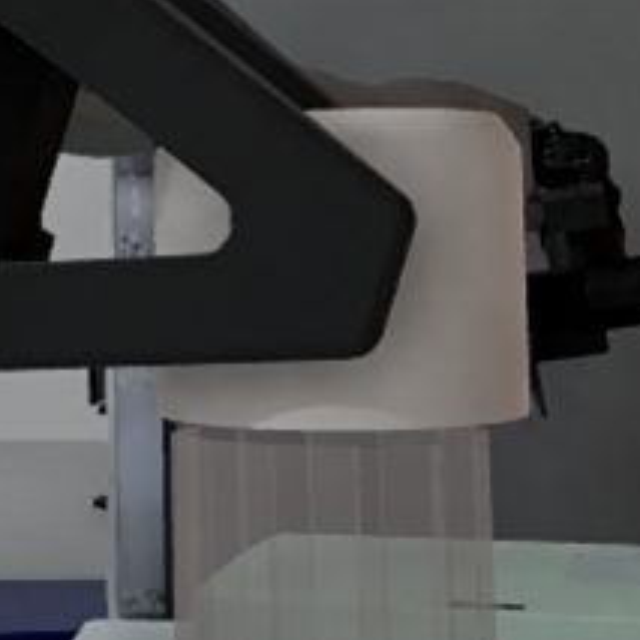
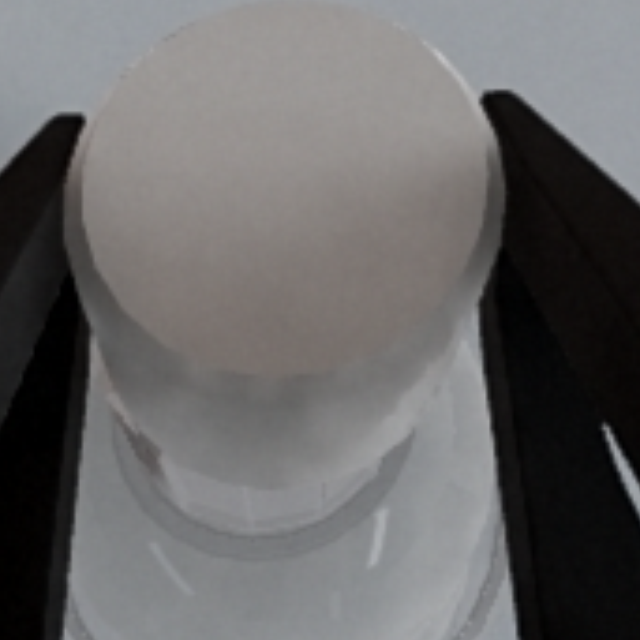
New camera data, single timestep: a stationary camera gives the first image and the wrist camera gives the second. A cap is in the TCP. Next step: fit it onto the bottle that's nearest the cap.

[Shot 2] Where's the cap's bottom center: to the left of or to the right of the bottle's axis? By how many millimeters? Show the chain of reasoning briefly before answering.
Bottom at [282, 306], bottle at [254, 331]
Gap along the axis ≈ 2.3 mm
Pushed straight on, it lands at [282, 314]
Its miss has a component of 29.3 px right
Scale that way ≈ 9.98 px/mm
Offset = 29.3 / 9.98 = 2.9 mm
=> right, 2.9 mm

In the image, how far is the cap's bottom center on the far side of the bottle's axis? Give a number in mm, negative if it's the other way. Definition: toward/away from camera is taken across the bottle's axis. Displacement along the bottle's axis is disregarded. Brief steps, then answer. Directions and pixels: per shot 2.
Shot 2: bottom at [282, 306], bottle at [254, 331]
Shot 1: bottom at [338, 411], bottle at [329, 432]
Let g be the gap along the axis, d the offset away from shot 2's camera, and s the offset to the right in shot 2
s ≈ 2.9 mm
In shot 2 it looks 2.2 mm out along the axis: 0.33 g + 0.94 d - 0.03 s = 2.2
In shot 1 it looks 2.1 mm out along the axis: 1.0 g - 0.02 d - 0.08 s = 2.1
Solving: g = 2.4 mm, d = 1.6 mm
=> +1.6

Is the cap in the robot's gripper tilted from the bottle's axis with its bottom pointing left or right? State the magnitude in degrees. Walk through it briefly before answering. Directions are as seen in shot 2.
Bottom at [282, 306]
20 mm back along its center line: [283, 225]
If it were straight, that would be at [278, 225]
The difference has a component of 5.2 px right
At about 11.81 px/mm, that's 5.2 / 11.81 = 0.4 mm
Its upper end leans asin(0.4 / 20) = 1° that way, so its bottom points left
=> left, 1°
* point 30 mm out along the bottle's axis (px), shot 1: [321, 140]
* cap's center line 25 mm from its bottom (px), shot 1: [330, 162]
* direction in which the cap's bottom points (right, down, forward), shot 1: [0.02, 0.99, -0.12]
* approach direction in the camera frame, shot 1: [0.01, 0.99, -0.14]
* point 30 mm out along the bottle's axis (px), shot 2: [240, 207]
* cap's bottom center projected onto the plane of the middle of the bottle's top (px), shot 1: [339, 434]
